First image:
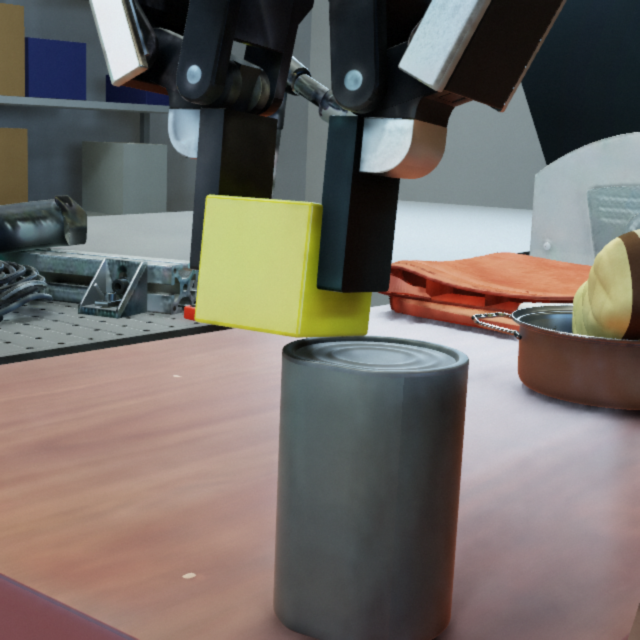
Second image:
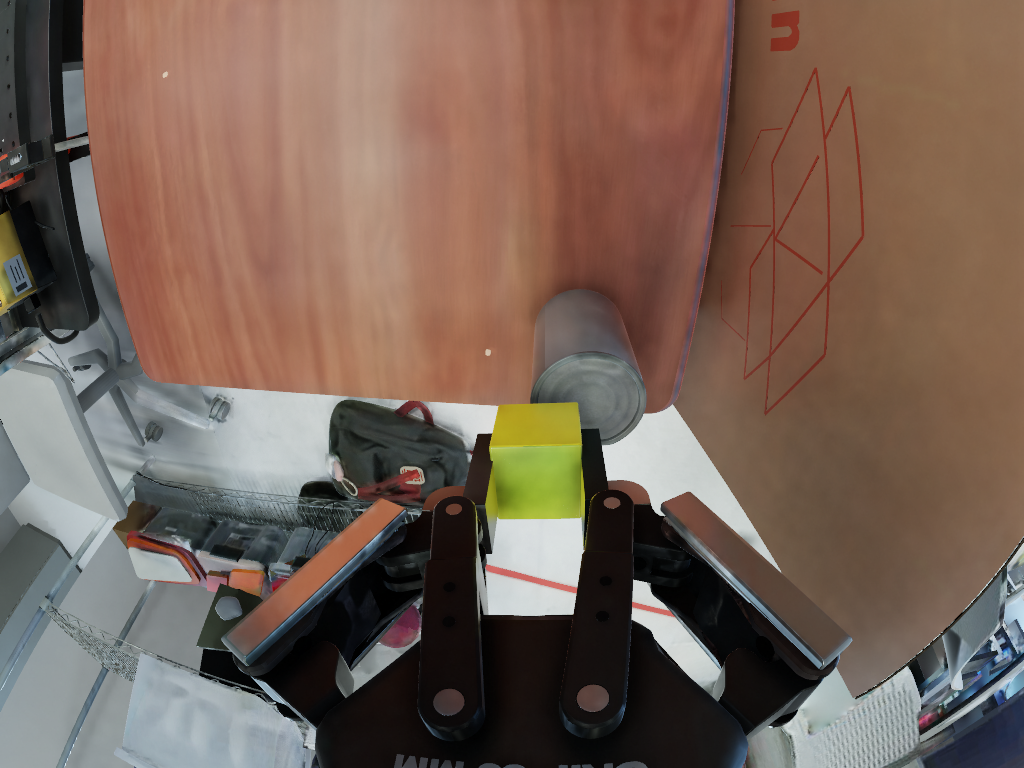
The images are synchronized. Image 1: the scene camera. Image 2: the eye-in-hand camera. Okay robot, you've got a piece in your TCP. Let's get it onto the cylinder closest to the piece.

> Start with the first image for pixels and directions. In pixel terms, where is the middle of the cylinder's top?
(375, 355)
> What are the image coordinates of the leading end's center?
(282, 329)
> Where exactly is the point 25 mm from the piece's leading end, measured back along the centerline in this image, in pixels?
(293, 220)
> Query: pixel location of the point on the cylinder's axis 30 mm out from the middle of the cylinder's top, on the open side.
(382, 225)
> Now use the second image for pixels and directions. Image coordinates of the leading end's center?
(540, 438)
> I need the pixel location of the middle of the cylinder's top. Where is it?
(588, 403)
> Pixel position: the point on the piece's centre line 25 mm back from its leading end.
(537, 478)
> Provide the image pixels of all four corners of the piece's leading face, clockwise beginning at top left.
(498, 403), (578, 401), (578, 470), (505, 472)
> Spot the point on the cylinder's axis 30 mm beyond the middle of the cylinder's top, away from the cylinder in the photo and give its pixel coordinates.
(594, 456)
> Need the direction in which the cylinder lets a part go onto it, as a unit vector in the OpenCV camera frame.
[0.07, -0.53, 0.85]
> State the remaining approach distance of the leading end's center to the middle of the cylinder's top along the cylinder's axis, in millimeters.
5 mm
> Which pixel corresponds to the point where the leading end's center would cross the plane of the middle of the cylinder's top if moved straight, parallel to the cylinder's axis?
(540, 430)
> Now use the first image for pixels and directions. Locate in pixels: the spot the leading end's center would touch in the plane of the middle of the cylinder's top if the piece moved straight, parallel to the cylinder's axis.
(281, 351)
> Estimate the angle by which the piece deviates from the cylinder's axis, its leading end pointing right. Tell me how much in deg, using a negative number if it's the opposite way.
-3
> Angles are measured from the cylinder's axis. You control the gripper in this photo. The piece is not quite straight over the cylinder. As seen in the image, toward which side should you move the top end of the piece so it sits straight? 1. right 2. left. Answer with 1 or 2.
2
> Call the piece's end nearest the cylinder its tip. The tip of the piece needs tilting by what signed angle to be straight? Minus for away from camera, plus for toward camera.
-6°
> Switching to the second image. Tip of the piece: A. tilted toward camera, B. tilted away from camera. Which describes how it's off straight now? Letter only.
B
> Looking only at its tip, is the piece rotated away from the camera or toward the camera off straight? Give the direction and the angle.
Away from the camera, 7°
